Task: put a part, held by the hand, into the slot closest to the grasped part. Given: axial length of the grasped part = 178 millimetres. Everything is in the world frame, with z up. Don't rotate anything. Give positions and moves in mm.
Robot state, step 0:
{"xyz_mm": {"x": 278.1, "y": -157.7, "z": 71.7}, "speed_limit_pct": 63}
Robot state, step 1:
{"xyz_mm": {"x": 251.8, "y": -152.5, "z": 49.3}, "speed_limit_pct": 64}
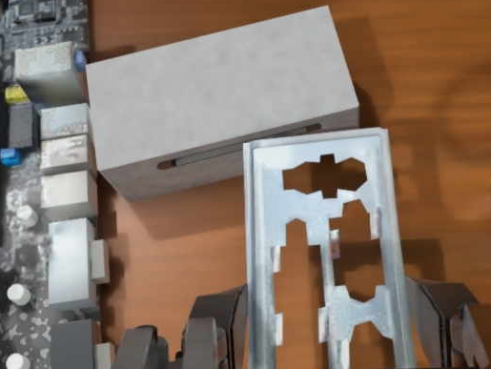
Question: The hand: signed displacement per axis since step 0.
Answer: {"x": -26.3, "y": 5.2, "z": -22.4}
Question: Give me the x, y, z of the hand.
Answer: {"x": 251.8, "y": -152.5, "z": 49.3}
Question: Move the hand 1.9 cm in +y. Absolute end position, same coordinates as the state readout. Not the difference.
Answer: {"x": 251.8, "y": -133.5, "z": 49.3}
